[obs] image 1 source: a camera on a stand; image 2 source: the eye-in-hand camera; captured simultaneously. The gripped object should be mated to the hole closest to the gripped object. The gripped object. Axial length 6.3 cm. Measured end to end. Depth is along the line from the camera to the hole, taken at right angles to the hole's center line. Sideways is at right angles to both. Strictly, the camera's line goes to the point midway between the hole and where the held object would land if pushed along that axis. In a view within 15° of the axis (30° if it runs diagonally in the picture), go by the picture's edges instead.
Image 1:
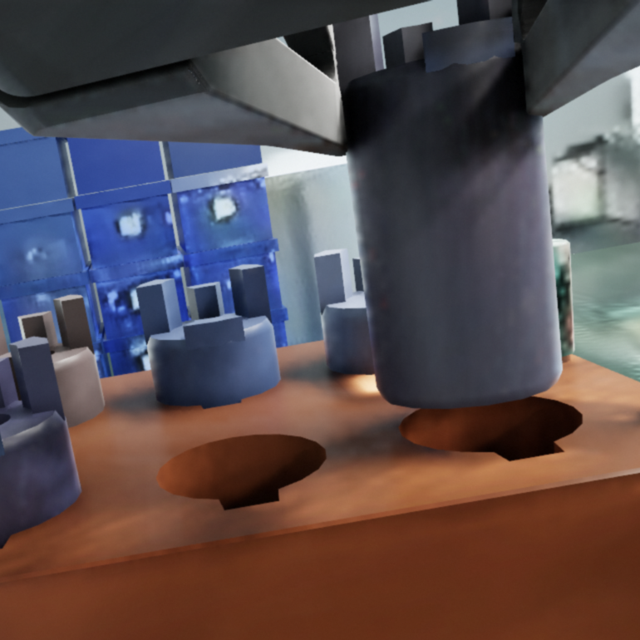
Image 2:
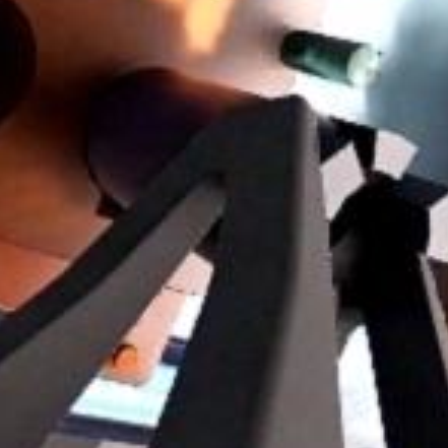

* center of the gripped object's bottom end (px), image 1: (467, 386)
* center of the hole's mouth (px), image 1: (494, 424)
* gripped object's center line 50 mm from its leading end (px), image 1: (434, 75)
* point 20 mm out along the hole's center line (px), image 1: (486, 307)
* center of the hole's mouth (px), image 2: (145, 146)
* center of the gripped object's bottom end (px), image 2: (153, 137)
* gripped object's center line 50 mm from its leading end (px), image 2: (315, 212)
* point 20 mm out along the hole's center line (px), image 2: (193, 174)
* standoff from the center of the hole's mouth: 6.6 mm
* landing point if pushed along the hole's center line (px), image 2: (138, 129)
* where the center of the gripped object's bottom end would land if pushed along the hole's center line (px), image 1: (470, 423)

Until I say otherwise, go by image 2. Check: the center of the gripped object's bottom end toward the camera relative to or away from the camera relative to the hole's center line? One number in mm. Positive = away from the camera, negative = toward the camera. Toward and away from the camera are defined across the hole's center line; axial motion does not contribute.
-3.5

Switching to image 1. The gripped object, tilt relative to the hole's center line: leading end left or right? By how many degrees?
right, 1°
